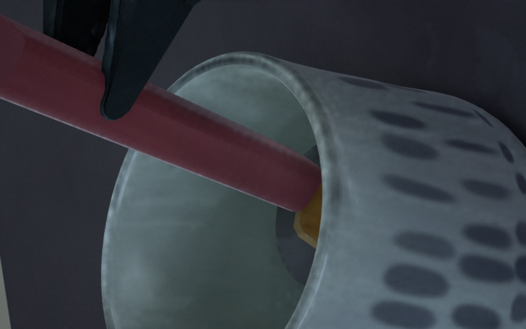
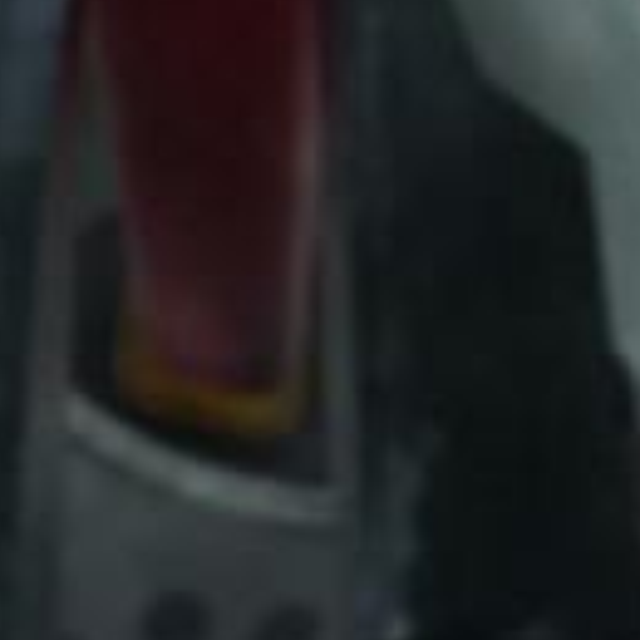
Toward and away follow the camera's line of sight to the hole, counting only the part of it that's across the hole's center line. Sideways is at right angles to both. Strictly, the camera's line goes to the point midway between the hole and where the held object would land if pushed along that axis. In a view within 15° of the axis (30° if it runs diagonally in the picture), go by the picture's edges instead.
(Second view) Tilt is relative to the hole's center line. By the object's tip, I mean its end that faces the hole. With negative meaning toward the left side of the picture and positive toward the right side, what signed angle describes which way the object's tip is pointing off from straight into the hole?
+11°
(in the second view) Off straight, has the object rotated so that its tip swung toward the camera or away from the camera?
Away from the camera
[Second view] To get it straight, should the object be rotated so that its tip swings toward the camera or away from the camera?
Toward the camera
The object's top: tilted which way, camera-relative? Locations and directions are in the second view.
Toward the camera.
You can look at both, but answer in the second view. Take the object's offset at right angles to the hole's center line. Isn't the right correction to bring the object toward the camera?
No
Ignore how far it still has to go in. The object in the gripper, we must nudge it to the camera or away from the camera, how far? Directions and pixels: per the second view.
Away from the camera, 7.5 mm.
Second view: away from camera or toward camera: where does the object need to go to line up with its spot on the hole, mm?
away from camera, 7.5 mm
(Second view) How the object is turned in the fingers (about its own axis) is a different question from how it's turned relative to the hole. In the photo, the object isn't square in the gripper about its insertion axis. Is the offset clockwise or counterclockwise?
Clockwise
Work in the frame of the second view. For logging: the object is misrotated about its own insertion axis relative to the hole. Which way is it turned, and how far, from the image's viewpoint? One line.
clockwise 5 degrees
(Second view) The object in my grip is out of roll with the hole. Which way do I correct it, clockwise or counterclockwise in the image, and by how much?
Counterclockwise, by 5°.
